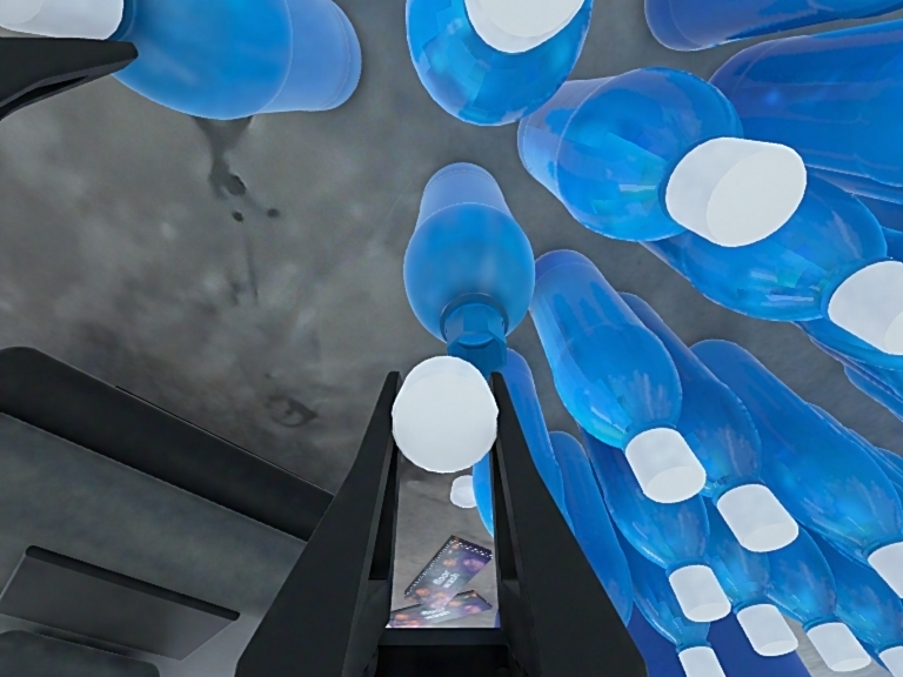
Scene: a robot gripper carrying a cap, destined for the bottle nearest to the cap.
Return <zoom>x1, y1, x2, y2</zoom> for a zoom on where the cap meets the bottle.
<zoom>350, 280, 590, 520</zoom>
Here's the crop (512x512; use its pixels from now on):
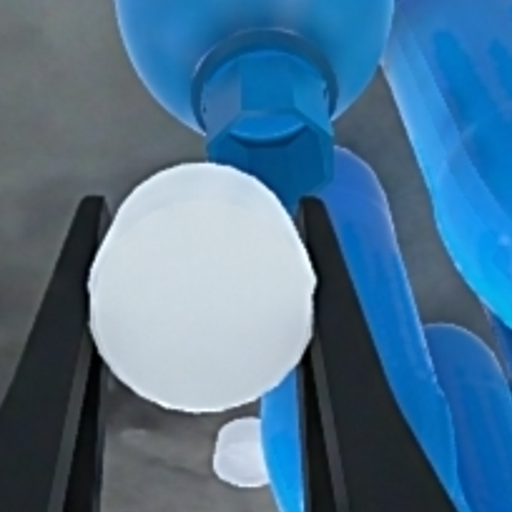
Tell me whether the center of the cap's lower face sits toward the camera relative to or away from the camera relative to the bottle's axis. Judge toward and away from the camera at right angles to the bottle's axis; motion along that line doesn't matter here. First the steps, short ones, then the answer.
Leading end at (201, 257), bottle at (270, 162)
Gap along the axis ≈ 27.3 mm
Pushed straight on, it lands at (203, 161)
Its miss has a component of 4.4 px toward the camera
Scale that way ≈ 4.37 px/mm
Offset = 4.4 / 4.37 = 1.0 mm
Final answer: toward
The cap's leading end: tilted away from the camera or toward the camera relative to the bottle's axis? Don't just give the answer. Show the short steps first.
If it were straight, the cap would be seen about 41° from end-on
It's seen about 15° from end-on
Its back end leans 41 - 15 = 26° toward the camera, so its leading end points away from the camera
Final answer: away
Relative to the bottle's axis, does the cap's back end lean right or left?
right
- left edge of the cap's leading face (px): (105, 262)
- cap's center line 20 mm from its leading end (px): (202, 297)
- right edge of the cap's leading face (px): (297, 253)
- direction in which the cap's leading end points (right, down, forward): [-0.02, -0.11, 0.99]
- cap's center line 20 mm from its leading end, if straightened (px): (200, 353)
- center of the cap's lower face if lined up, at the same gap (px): (280, 259)
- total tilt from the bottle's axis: 26°
